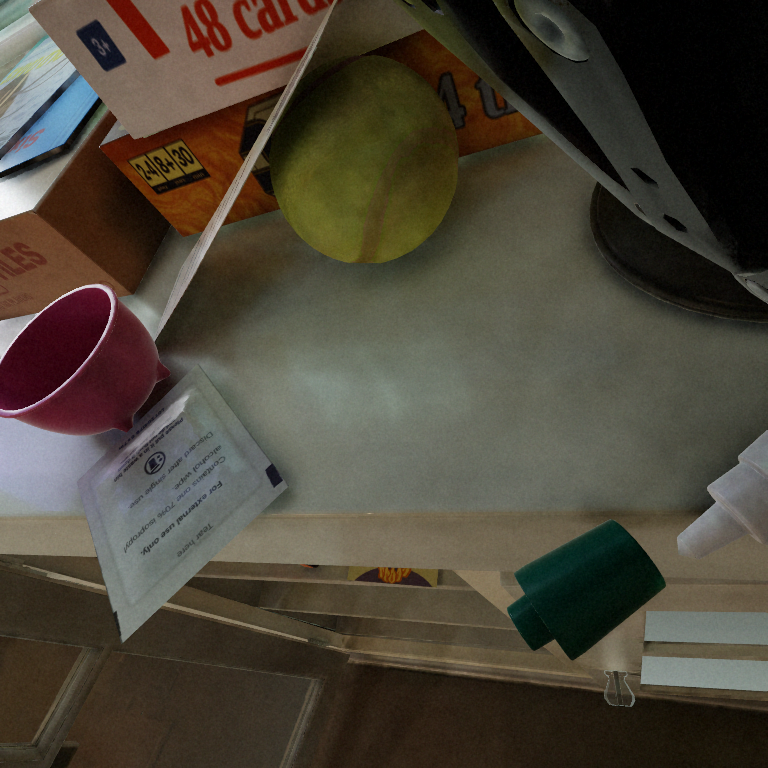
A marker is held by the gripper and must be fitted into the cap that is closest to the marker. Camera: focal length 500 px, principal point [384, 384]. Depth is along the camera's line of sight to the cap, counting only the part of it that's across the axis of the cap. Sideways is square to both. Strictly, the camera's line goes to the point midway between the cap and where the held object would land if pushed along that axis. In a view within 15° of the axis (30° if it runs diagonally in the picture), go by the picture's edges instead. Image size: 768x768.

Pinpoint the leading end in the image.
[678, 554]
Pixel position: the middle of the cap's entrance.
[637, 551]
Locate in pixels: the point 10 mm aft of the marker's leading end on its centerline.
[724, 522]
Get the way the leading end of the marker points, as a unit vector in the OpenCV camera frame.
[-0.72, 0.66, 0.22]
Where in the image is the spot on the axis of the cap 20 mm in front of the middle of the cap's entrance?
[722, 495]
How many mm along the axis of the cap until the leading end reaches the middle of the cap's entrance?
5.2 mm
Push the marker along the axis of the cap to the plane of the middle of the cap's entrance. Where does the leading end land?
[655, 569]
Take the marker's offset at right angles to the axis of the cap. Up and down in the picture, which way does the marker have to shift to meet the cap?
Up
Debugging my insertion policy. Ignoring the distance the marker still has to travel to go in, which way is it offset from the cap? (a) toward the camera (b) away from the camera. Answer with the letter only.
a
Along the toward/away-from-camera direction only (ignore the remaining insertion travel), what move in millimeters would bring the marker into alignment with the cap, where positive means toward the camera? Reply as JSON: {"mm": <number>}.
{"mm": -2.7}
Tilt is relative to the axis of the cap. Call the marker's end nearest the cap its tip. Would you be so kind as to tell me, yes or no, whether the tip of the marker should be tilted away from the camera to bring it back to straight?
No
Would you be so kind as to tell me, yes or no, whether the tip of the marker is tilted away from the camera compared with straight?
Yes
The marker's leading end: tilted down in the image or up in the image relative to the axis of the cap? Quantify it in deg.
down, 1.2°
